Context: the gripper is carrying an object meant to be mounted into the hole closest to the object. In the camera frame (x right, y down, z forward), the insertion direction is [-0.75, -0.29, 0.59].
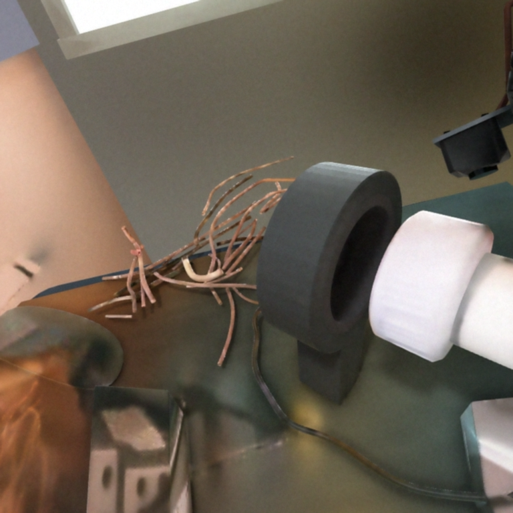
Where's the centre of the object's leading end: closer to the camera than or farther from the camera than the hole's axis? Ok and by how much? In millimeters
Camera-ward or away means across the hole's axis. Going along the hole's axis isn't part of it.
Closer, 2 mm

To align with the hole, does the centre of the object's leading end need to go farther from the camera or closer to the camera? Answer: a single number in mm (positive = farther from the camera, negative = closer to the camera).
2

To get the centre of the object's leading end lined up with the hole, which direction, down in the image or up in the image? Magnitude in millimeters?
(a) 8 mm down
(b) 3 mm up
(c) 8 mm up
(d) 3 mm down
d

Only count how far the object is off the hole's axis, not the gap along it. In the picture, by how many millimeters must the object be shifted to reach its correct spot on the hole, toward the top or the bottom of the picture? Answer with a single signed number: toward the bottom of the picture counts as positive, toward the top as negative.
+3 mm

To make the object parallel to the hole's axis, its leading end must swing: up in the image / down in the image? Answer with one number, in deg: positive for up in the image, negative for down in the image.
-1.1

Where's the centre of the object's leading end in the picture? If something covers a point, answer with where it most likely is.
[398, 273]

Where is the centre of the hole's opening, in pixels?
[362, 266]

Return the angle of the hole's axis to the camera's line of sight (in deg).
69.8°

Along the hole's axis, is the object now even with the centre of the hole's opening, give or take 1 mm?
No

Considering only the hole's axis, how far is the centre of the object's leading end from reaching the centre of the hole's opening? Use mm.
21 mm

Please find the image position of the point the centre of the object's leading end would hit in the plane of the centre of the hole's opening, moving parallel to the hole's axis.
[363, 262]

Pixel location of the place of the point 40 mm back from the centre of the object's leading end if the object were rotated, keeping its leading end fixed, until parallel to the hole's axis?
[478, 299]

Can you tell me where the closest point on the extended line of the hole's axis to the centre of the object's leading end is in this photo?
[397, 278]
